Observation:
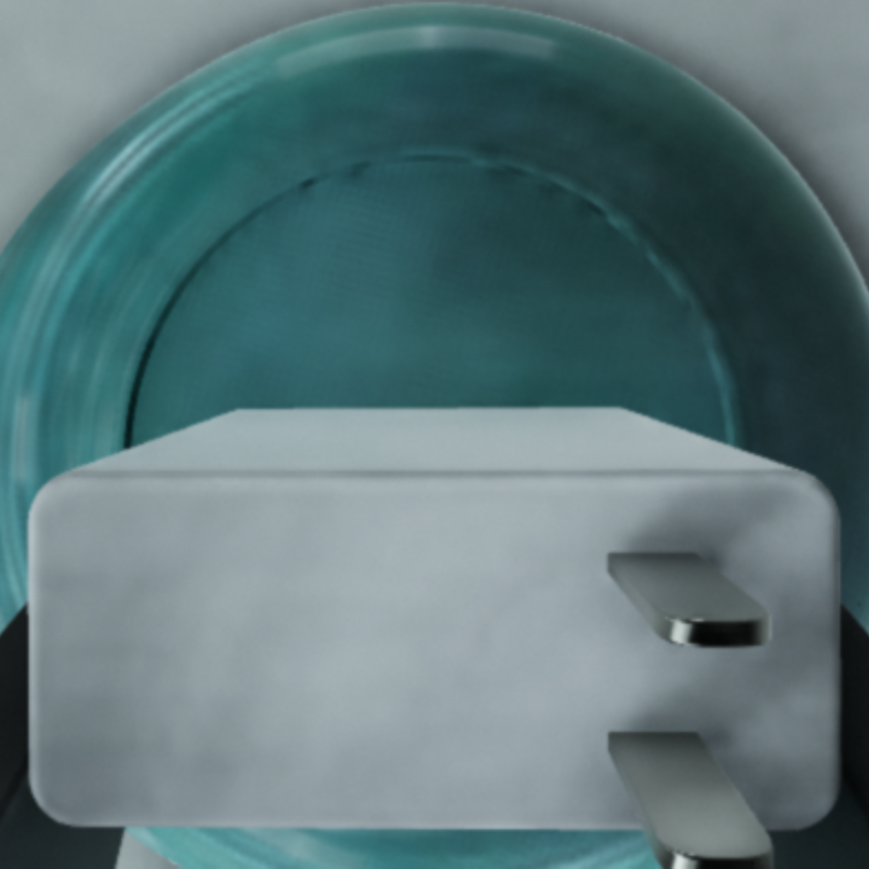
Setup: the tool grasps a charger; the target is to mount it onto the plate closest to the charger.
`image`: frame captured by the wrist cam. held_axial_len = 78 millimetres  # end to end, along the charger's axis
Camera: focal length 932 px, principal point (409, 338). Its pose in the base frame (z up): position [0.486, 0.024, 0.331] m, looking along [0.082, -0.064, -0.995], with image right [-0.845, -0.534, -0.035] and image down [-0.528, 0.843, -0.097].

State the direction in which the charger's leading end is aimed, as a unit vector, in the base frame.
[0.06, -0.07, -1.00]
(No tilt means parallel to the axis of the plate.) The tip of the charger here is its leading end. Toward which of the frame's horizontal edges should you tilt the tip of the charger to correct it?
Toward the bottom edge
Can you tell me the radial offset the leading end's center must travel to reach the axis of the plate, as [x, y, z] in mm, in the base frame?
[3.1, -5.1, 0.0]
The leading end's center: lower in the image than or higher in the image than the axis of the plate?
Lower
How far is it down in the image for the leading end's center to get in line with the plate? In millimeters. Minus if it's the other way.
-6.0
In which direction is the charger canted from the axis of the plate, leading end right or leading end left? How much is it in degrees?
Left, 0.8 degrees
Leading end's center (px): (429, 501)
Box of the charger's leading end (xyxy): [217, 407, 643, 595]
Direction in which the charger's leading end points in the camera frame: [0.02, 0.00, 1.00]
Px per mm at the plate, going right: 6.0
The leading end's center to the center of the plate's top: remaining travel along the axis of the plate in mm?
Unclear from nearly end-on: about 24 to 41 mm. A look from the side would settle it.
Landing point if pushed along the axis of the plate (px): (431, 488)
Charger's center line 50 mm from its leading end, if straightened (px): (421, 547)
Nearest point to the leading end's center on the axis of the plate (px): (430, 458)
